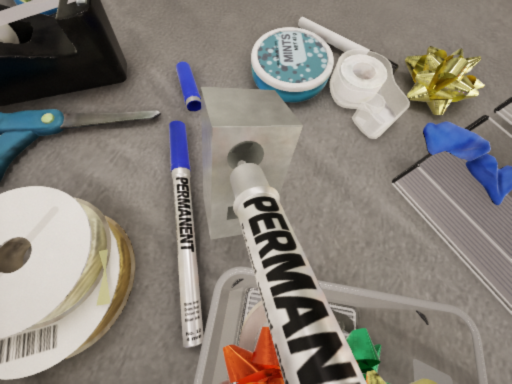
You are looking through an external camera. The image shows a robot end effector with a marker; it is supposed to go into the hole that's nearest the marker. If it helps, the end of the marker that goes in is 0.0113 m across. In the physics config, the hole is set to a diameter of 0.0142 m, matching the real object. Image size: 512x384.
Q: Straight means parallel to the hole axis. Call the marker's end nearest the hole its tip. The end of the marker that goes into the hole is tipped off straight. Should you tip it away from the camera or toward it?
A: toward

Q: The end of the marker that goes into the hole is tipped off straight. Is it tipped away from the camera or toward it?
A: away

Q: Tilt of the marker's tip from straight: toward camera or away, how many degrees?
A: Away, 3.3°

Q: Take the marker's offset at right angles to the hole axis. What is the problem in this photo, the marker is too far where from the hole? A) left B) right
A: A

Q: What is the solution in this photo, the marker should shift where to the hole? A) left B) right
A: B

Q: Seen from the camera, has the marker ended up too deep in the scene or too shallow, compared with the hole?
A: Too shallow

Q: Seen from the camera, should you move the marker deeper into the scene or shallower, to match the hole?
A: Deeper
